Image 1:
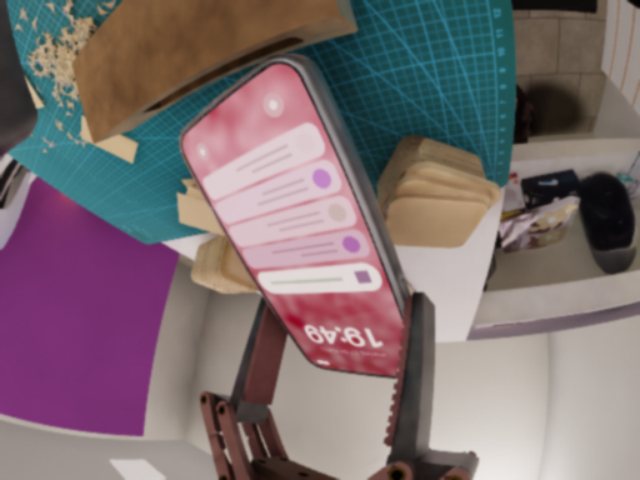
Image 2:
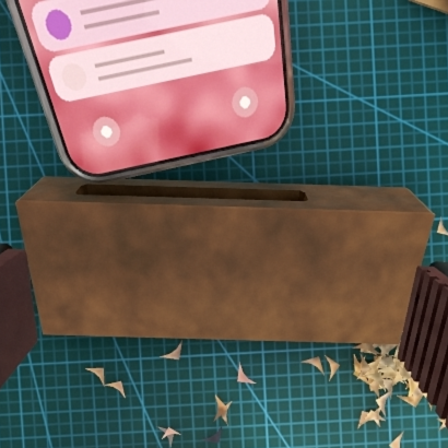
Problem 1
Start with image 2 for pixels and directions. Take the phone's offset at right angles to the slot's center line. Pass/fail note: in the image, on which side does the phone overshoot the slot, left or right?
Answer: Left
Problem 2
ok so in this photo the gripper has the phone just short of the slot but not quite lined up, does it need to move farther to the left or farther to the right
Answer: farther to the right
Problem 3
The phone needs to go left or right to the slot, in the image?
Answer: Right
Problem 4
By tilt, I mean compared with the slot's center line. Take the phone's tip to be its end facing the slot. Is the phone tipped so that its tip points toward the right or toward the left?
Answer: Its tip points toward the right.
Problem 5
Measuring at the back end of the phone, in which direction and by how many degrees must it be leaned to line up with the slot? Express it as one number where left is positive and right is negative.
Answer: -11°
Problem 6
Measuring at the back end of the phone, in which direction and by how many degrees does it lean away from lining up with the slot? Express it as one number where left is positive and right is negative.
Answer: +11°
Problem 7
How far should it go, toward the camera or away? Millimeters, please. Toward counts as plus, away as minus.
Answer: +3 mm
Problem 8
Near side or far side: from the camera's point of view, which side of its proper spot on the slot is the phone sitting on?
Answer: Far side
